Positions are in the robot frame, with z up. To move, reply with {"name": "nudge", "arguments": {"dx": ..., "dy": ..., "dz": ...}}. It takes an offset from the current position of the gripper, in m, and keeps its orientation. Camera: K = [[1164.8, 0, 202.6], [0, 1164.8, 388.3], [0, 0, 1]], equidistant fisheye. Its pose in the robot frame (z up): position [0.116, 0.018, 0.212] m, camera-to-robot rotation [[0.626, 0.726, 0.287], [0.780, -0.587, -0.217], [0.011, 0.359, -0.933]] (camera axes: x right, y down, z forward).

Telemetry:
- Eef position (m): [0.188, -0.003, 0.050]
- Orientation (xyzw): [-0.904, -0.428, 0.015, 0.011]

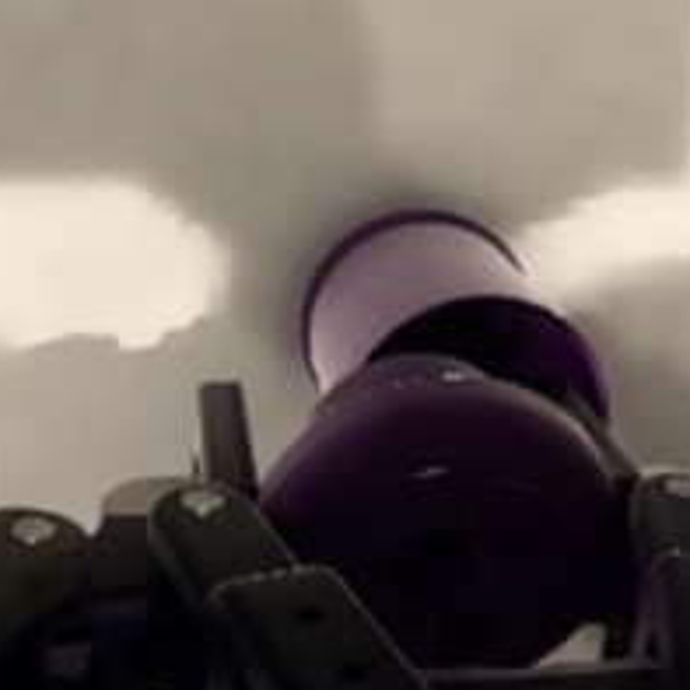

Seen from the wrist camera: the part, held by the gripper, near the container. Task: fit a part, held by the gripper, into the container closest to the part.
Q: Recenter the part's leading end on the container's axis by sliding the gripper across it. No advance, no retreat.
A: {"name": "nudge", "arguments": {"dx": 0.013, "dy": 0.008, "dz": 0.000}}
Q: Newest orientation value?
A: [-0.904, -0.428, 0.015, 0.011]
